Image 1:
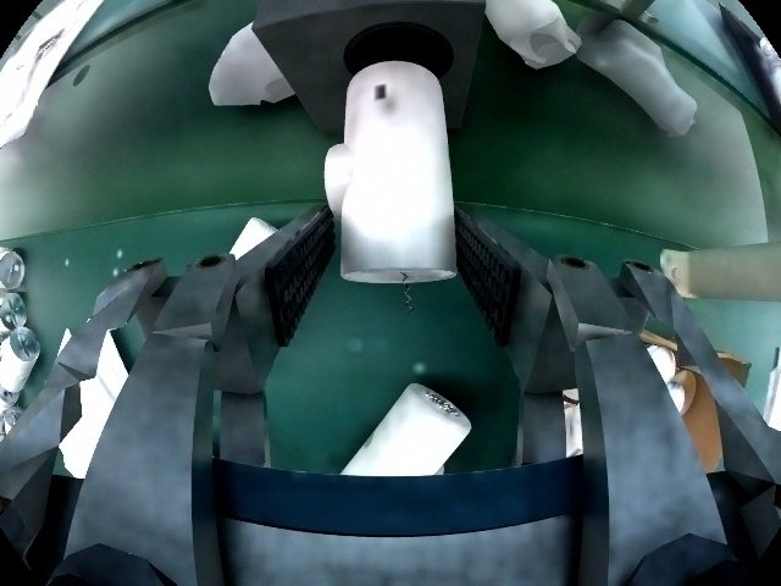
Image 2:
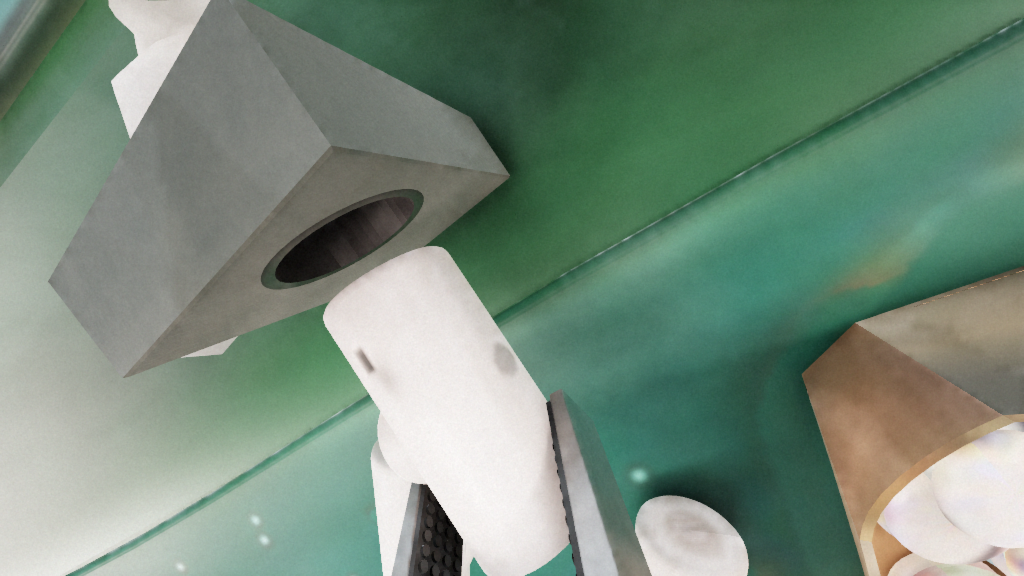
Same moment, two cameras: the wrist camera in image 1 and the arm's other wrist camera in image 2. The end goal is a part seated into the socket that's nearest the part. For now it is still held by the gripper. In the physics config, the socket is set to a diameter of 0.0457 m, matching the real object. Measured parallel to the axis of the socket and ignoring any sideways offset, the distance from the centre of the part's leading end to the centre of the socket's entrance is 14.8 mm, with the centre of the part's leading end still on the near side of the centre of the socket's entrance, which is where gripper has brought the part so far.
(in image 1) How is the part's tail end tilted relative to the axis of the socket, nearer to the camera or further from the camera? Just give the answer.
nearer

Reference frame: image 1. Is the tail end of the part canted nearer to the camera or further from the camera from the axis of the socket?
nearer

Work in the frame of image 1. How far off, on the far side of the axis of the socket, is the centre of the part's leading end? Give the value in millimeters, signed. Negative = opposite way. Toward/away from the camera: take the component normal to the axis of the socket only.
6.7

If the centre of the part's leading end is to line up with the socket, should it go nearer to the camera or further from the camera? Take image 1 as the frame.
nearer

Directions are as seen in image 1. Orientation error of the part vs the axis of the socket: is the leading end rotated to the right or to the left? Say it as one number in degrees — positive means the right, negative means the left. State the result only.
-1

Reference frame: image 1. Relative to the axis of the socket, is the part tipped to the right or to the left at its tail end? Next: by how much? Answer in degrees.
1° right

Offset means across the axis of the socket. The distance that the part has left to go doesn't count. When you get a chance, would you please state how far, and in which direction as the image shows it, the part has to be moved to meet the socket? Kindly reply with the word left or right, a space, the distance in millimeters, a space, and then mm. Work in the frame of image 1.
right 2.4 mm

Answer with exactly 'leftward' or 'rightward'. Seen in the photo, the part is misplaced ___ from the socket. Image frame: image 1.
leftward
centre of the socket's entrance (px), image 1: [398, 59]
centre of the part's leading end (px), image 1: [394, 89]
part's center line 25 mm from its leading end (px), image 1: [395, 129]
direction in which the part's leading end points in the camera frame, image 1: [-0.02, -1.00, 0.08]
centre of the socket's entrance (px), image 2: [351, 241]
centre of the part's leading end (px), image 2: [385, 280]
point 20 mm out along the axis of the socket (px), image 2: [388, 293]
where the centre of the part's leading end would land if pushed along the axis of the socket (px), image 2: [359, 243]
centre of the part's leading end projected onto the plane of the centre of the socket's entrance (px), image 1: [393, 67]
